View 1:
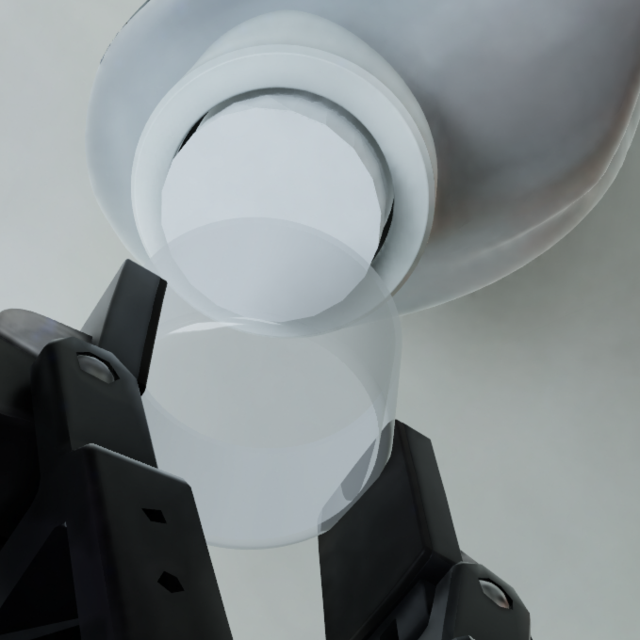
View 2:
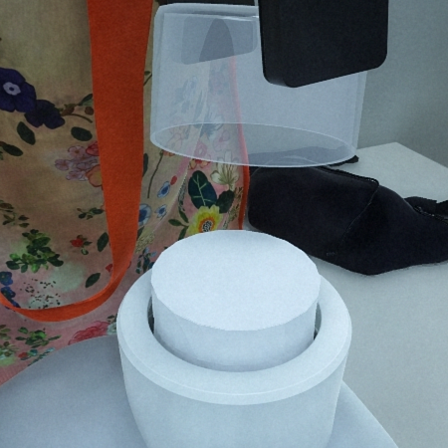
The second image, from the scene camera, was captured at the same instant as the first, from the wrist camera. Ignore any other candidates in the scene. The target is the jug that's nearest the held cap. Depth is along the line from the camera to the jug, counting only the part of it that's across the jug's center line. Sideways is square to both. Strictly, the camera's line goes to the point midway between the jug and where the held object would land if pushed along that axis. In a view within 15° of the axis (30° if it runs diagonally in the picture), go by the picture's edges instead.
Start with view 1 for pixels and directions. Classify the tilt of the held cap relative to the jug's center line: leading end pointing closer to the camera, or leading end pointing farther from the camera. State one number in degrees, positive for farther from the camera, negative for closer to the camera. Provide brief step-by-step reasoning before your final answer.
Leading end at (260, 341)
20 mm back along its center line: (245, 415)
If it were straight, that would be at (235, 394)
The difference has a component of 14.7 px farther from the camera
At about 5.95 px/mm, that's 14.7 / 5.95 = 2.5 mm
Its tail end leans asin(2.5 / 20) = 7° that way, so its leading end points closer to the camera
Answer: -7

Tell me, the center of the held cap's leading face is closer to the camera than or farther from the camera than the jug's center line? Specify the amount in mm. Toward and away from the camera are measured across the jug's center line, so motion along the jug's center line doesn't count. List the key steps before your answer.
View 1: leading end at (260, 341), jug at (269, 219)
View 2: leading end at (252, 142), jug at (235, 272)
Let g be the gap along the axis, d the offset away from view 1's camera, and s the offset to the right in view 1
s ≈ 8.4 mm
In view 1 it looks 17.6 mm out along the axis: 0.35 g + 0.94 d - 0.05 s = 17.6
In view 2 it looks 29.5 mm out along the axis: 0.8 g + 0.35 d + 0.48 s = 29.5
Solving: g = 28.0 mm, d = 8.7 mm
Answer: 8.7 mm farther

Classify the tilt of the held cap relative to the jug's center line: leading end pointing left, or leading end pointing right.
Left
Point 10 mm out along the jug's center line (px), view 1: (259, 236)
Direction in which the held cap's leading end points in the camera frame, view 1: [0.09, -0.55, 0.83]
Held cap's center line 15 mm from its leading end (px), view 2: (258, 72)
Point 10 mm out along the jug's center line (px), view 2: (237, 236)
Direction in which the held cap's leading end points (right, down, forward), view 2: [-0.06, 0.91, 0.40]
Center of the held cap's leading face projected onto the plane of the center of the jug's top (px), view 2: (246, 244)
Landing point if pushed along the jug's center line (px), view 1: (288, 282)

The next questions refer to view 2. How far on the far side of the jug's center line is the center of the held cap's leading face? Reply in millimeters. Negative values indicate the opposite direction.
12.1

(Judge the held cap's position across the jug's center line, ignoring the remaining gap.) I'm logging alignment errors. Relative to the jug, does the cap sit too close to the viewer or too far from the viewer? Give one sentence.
It sits too far from the viewer.
